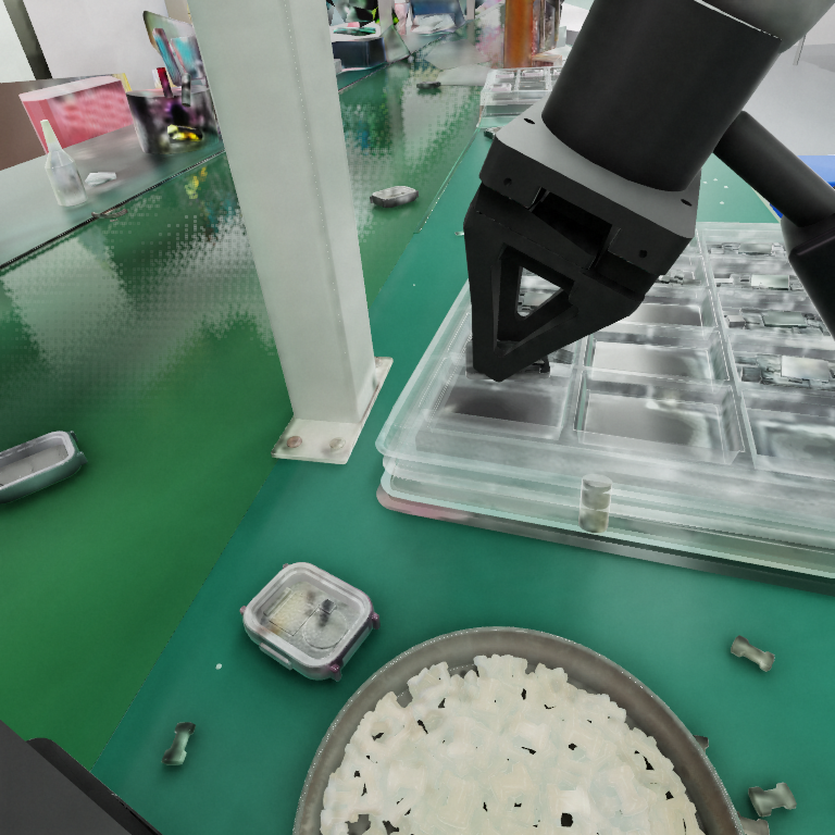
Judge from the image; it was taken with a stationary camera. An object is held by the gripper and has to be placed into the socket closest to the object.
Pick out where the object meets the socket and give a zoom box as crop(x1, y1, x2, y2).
crop(370, 210, 700, 540)
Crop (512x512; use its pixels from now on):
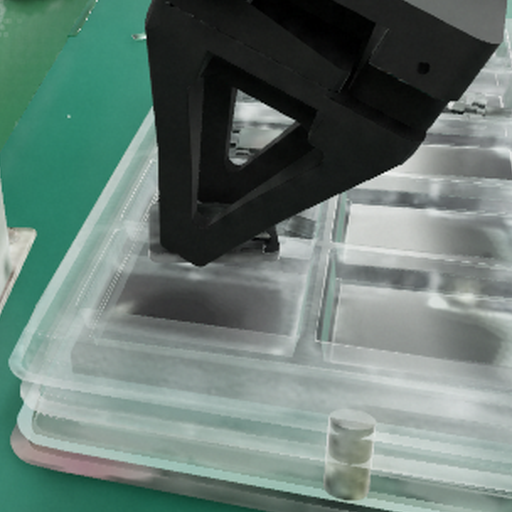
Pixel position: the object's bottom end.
(211, 236)
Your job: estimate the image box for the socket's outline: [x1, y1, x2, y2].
[77, 227, 315, 337]
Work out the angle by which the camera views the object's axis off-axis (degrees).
58
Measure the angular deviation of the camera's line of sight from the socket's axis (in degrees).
55
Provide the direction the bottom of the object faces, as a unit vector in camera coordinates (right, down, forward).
[0.05, 0.79, 0.61]
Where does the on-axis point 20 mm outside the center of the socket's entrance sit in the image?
(201, 220)
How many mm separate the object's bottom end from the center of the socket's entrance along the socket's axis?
9.5 mm
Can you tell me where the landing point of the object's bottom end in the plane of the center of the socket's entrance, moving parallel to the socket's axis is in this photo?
(210, 262)
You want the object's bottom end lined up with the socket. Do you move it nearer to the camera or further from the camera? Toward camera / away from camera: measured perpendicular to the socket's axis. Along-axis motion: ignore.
nearer
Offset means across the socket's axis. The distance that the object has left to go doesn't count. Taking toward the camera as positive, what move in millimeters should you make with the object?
8.4 mm
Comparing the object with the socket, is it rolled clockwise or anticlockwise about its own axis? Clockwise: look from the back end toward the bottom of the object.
anticlockwise
